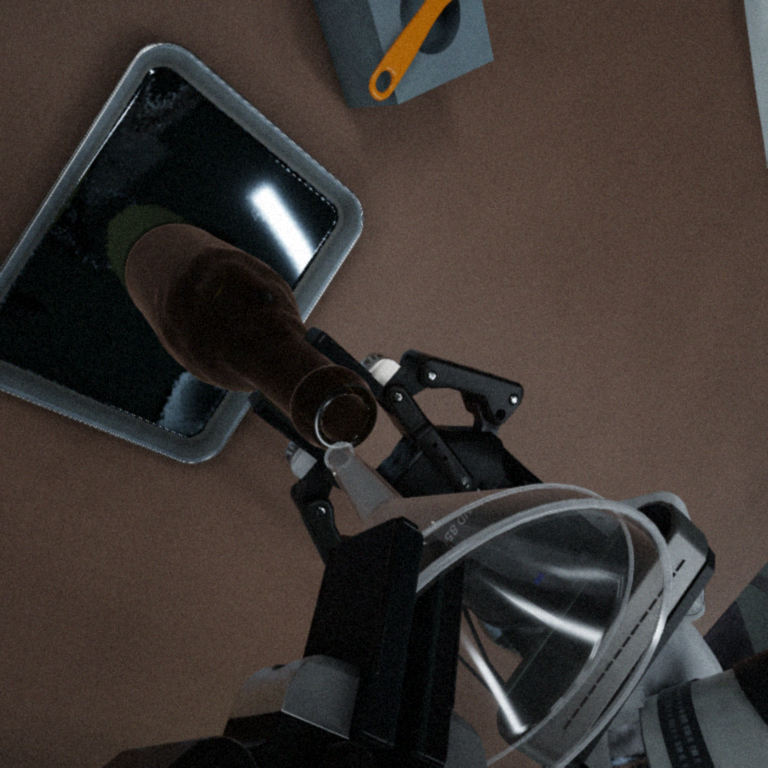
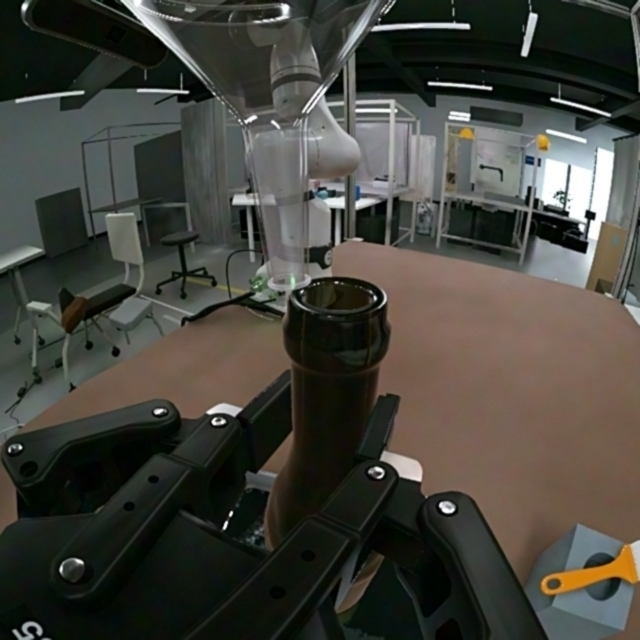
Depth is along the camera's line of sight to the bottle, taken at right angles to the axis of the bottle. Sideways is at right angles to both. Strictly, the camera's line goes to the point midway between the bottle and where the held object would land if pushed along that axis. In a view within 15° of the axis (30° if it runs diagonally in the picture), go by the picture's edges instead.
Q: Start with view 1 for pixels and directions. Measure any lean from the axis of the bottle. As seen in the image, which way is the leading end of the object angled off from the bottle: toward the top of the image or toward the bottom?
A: top
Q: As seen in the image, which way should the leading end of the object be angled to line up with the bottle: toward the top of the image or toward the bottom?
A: bottom
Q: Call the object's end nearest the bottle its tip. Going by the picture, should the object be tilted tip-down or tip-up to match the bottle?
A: tip-down
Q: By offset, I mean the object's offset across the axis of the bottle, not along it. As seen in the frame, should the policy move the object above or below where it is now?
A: Above
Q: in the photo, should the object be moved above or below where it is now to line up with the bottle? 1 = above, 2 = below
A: 1
